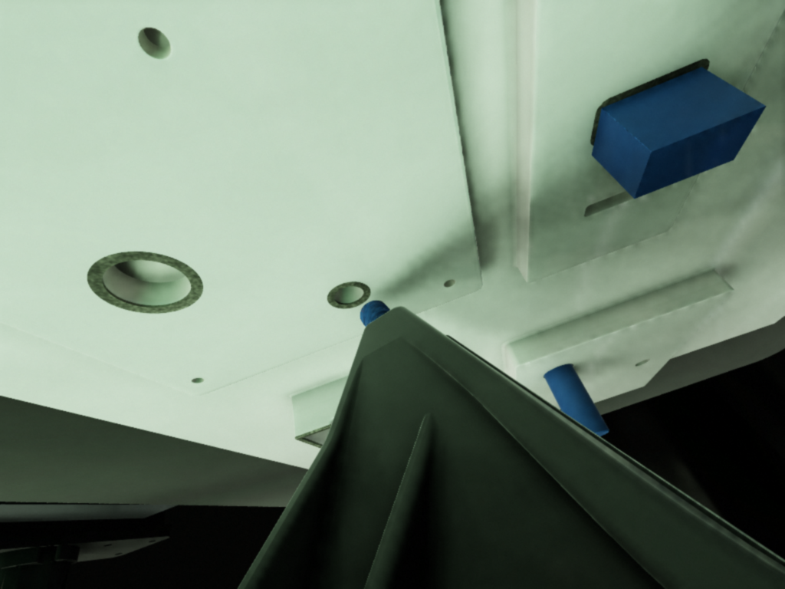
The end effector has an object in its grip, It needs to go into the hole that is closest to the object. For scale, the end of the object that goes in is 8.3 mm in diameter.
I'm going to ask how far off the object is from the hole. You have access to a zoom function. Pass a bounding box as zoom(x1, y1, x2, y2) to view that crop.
zoom(310, 250, 410, 350)
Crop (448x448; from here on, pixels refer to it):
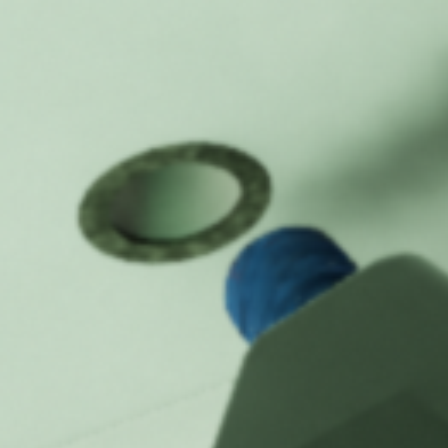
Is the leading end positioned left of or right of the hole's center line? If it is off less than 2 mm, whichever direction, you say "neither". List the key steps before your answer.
Leading end at (284, 283), hole at (176, 206)
Gap along the axis ≈ 7.7 mm
Pushed straight in, it lands at (259, 187)
Its miss has a component of 84.8 px right
Scale that way ≈ 15.3 px/mm
Offset = 84.8 / 15.3 = 5.5 mm
Answer: Right
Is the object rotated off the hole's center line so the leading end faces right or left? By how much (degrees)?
10° left
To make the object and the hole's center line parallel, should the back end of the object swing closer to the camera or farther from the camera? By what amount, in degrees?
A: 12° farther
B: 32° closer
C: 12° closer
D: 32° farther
D
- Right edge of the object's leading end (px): (344, 263)
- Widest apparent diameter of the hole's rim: 136 px
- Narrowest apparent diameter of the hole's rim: 80 px
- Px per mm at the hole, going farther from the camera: 9.1
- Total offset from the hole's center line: 5.5 mm
